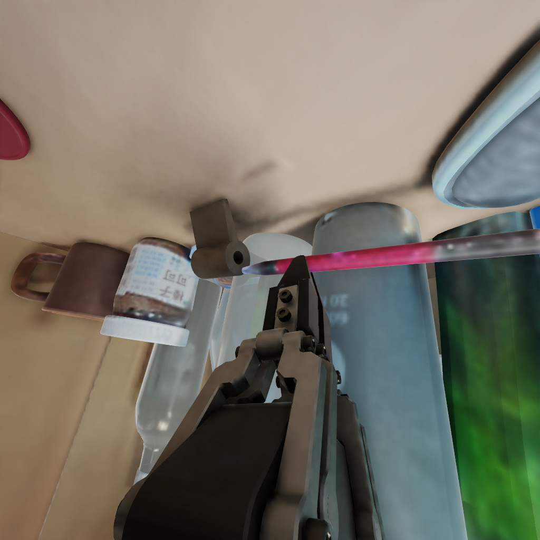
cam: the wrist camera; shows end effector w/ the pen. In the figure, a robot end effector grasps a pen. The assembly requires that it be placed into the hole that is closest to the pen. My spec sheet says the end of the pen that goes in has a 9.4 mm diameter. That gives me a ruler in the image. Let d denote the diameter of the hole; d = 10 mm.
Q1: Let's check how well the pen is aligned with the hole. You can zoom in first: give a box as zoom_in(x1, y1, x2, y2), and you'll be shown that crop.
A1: zoom_in(200, 230, 300, 330)
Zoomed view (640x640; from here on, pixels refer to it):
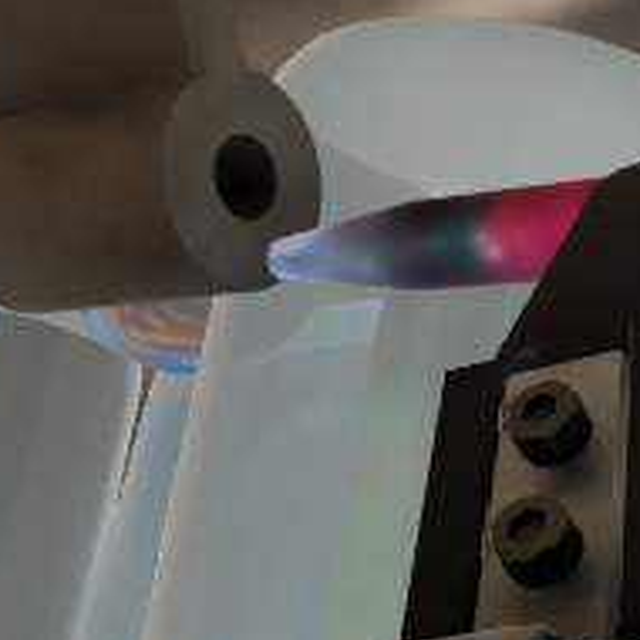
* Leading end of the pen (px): (279, 259)
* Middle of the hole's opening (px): (246, 177)
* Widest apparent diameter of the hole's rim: 88 px
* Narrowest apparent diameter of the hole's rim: 61 px
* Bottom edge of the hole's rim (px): (252, 221)
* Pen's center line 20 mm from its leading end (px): (431, 244)
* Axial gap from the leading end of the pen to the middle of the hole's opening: 6.3 mm
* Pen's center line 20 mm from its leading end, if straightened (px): (420, 242)
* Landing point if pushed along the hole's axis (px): (239, 264)
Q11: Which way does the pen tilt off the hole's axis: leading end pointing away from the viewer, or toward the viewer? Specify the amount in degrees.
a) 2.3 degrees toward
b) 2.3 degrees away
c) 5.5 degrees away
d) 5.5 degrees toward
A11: d
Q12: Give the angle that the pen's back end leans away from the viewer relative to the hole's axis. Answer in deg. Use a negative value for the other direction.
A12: +5.5
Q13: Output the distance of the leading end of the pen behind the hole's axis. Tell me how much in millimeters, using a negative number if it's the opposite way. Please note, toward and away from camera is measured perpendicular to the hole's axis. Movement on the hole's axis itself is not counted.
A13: -3.1
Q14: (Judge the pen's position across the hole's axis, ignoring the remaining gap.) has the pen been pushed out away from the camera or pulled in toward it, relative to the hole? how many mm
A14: pulled in toward the camera, 3.1 mm
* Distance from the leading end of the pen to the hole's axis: 10.2 mm
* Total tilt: 5.6 degrees
